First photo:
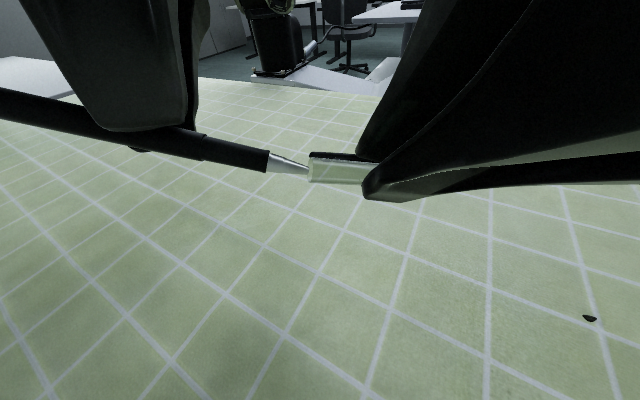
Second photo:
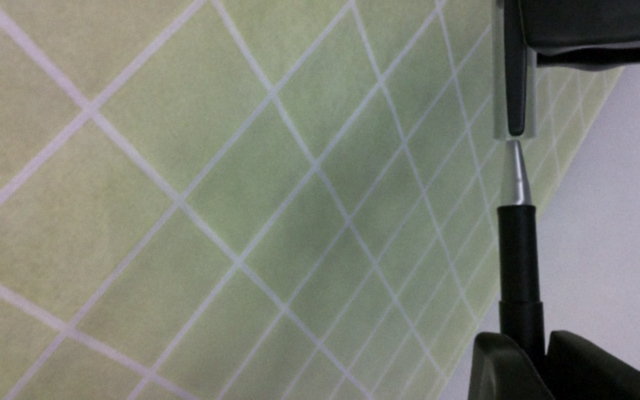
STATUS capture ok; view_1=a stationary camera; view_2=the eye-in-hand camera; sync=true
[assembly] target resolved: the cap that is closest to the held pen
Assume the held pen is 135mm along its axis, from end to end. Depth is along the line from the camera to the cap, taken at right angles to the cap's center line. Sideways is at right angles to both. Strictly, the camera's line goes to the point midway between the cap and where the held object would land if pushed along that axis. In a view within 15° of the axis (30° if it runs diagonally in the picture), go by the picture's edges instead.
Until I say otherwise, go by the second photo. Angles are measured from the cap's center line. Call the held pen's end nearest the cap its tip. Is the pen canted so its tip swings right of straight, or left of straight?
Left
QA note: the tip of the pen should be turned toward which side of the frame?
Right
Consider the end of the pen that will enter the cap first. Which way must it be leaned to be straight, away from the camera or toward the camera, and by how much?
Toward the camera, 9°
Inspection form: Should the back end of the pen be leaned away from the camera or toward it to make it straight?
The back end should be leaned 9° away from the camera.
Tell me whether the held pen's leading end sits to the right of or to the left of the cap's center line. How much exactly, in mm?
0 mm
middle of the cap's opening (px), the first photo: (309, 170)
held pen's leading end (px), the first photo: (308, 171)
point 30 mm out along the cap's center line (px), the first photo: (224, 164)
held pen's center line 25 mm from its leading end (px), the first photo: (240, 155)
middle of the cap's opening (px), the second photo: (514, 139)
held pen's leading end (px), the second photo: (512, 141)
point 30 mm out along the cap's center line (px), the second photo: (515, 267)
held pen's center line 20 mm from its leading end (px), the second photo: (516, 226)
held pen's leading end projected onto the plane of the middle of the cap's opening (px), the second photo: (512, 139)
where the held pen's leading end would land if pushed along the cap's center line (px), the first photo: (309, 171)
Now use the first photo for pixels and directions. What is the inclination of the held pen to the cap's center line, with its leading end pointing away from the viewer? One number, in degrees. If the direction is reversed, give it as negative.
-3
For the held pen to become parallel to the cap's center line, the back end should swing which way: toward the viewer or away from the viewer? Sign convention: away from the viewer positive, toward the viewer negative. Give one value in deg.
-3
